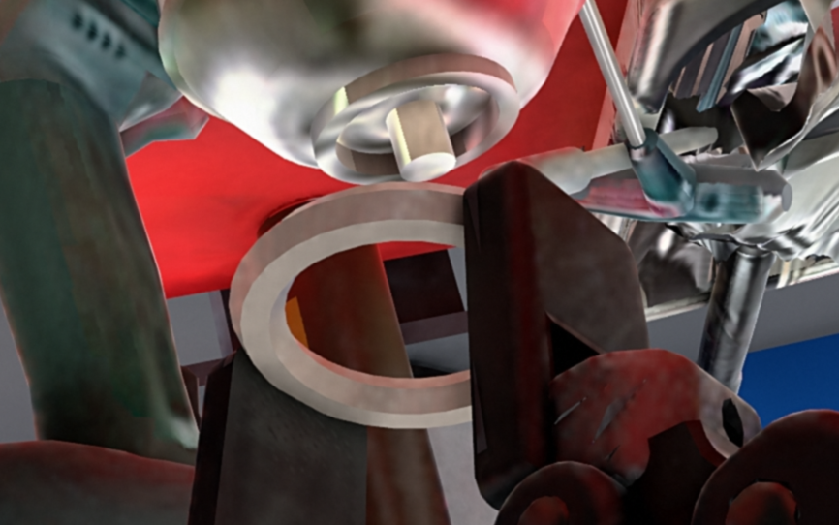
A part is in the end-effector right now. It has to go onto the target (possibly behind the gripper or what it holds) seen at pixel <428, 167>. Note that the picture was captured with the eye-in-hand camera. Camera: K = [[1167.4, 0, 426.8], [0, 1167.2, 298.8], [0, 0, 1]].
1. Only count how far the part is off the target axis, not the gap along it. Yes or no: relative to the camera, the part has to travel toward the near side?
No
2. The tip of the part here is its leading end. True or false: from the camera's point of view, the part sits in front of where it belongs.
True
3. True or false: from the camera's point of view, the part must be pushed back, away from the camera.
True
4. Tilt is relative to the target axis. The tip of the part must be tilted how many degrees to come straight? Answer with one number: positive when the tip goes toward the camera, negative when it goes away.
+21.4°
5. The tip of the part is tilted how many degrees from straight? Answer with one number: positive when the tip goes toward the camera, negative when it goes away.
-21.4°
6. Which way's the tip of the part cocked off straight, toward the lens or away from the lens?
Away
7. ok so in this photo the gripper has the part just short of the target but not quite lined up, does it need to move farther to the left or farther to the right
farther to the right
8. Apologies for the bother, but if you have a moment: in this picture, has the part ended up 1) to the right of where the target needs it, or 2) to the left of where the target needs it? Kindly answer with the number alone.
2
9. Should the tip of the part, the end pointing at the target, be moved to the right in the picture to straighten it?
No
